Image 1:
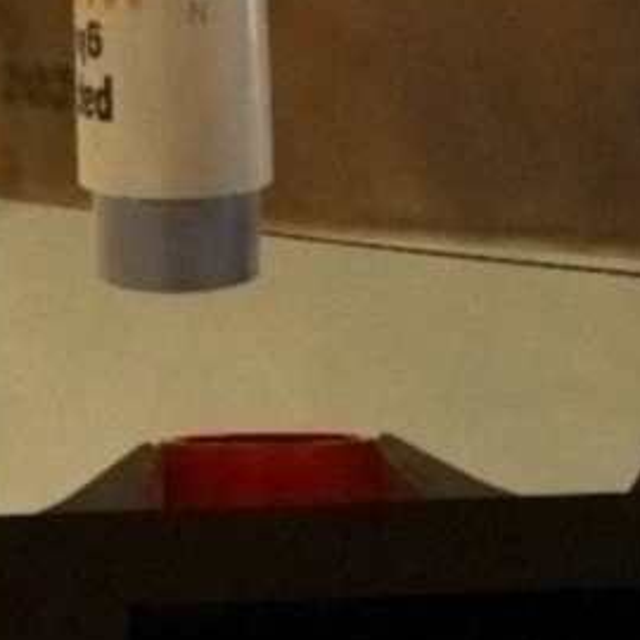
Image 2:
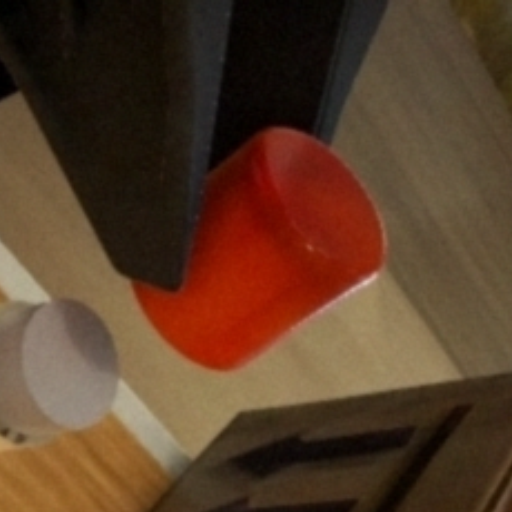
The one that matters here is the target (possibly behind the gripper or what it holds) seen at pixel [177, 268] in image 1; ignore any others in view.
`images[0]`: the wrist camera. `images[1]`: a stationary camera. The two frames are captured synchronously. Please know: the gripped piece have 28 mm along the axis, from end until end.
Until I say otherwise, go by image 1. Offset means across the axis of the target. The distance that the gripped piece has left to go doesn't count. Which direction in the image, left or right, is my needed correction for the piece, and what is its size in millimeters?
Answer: Left, 10.9 mm

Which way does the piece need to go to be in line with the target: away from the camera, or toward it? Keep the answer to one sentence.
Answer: It needs to go away from the camera.

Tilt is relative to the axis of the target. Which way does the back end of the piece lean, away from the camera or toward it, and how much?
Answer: Toward the camera, 19 degrees.

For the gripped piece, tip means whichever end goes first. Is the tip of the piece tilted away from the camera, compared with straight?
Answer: Yes

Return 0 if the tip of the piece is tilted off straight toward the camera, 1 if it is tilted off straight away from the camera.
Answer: 1
